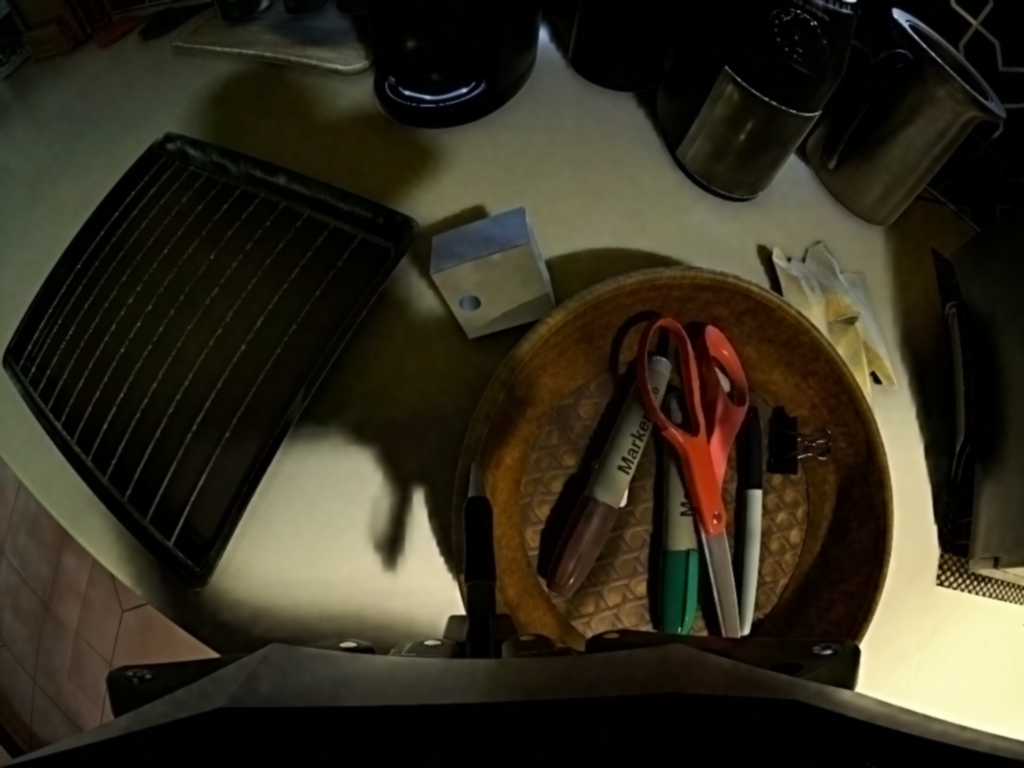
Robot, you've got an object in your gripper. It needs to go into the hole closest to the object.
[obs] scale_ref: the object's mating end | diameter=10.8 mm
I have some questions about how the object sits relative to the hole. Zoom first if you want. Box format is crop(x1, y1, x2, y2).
crop(310, 200, 710, 600)
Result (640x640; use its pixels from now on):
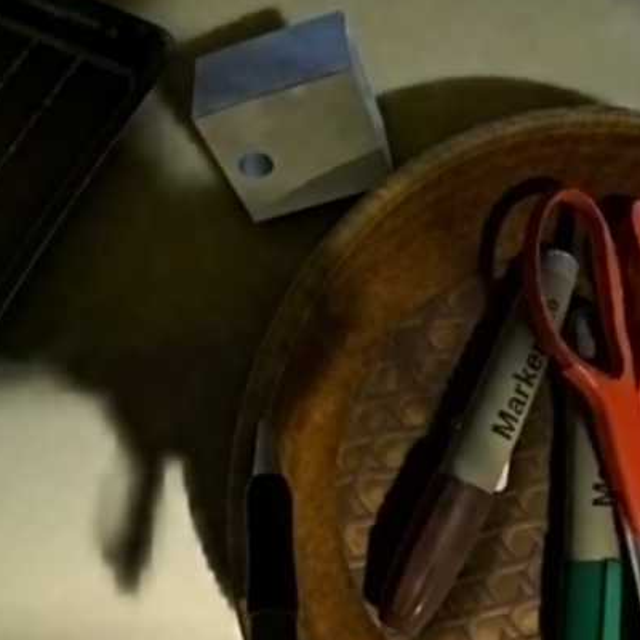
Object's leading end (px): (266, 421)
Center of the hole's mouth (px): (256, 165)
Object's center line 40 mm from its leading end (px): (271, 580)
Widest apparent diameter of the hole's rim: 35 px
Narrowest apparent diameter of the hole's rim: 25 px
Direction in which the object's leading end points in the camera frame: [-0.06, -0.76, 0.64]
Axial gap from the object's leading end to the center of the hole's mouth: 95.2 mm
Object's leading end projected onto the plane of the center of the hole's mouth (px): (256, 149)
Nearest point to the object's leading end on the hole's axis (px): (265, 434)

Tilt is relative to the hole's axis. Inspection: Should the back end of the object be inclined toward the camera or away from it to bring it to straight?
The back end should be inclined 4° away from the camera.

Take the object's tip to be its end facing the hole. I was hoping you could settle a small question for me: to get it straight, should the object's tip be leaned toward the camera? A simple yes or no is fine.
Yes

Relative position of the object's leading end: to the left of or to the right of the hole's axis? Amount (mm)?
Right, 0.4 mm

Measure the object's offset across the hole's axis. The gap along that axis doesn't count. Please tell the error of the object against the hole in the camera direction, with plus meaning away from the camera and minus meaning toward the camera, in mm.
-7.2 mm

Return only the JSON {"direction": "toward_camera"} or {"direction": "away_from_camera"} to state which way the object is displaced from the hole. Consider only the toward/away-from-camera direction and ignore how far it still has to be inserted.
{"direction": "toward_camera"}
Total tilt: 4°
